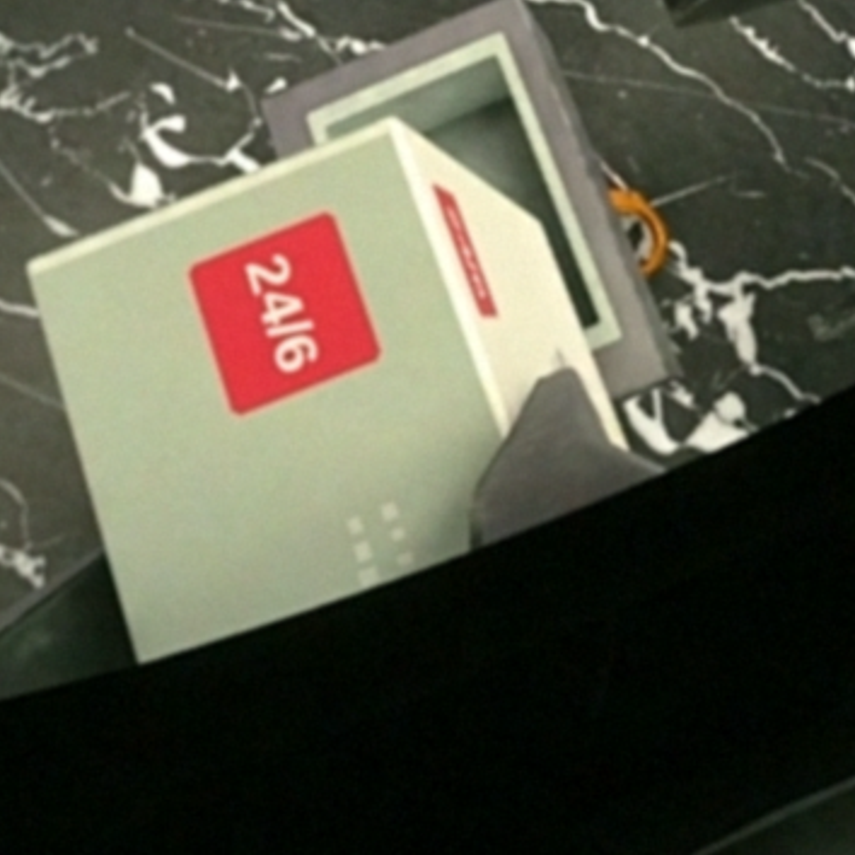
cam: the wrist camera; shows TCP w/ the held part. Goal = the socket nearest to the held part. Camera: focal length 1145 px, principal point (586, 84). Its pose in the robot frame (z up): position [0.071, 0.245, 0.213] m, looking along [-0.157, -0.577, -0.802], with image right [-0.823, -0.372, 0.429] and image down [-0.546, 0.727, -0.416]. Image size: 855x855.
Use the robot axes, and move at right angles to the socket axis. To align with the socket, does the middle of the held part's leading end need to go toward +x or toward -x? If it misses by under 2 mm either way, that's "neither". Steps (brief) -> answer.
Move to the right ≈ -10.3 mm, along [-0.77, -0.31, 0.56]
Move toward the bottom of the picture ≈ -31.3 mm, along [-0.49, 0.85, -0.20]
x: -10.3 × -0.77 + -31.3 × -0.49 = 23.3 mm
=> +x
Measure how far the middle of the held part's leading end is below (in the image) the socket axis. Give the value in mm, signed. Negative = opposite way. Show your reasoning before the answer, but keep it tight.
Leading end at (503, 394), socket at (456, 220)
Gap along the axis ≈ 3.8 mm
Pushed straight in, it lands at (507, 394)
Its miss has a component of 173.9 px toward the bottom of the picture
Scale that way ≈ 5.56 px/mm
Offset = 173.9 / 5.56 = 31.3 mm
=> 31.3
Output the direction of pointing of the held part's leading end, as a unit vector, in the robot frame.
[-0.32, -0.45, -0.84]
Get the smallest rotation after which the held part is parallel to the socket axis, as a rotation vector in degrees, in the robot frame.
[0, 5, -3]
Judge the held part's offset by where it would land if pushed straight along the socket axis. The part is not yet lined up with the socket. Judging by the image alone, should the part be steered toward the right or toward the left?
Toward the left
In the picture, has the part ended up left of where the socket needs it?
No
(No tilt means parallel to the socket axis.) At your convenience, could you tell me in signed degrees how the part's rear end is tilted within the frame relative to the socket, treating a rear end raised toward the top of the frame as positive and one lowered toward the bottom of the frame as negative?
-3°
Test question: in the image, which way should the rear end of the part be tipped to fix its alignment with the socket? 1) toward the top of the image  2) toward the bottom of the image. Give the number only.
1
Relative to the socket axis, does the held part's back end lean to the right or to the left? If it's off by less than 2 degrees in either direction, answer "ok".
right
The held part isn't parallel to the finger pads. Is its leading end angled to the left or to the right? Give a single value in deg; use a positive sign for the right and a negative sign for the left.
-3
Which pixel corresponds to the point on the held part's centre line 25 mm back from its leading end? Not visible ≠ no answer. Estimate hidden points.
(480, 405)
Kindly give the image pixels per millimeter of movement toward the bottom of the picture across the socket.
5.3
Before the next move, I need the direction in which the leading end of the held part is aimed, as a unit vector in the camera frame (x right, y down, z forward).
[0.07, 0.20, 0.98]
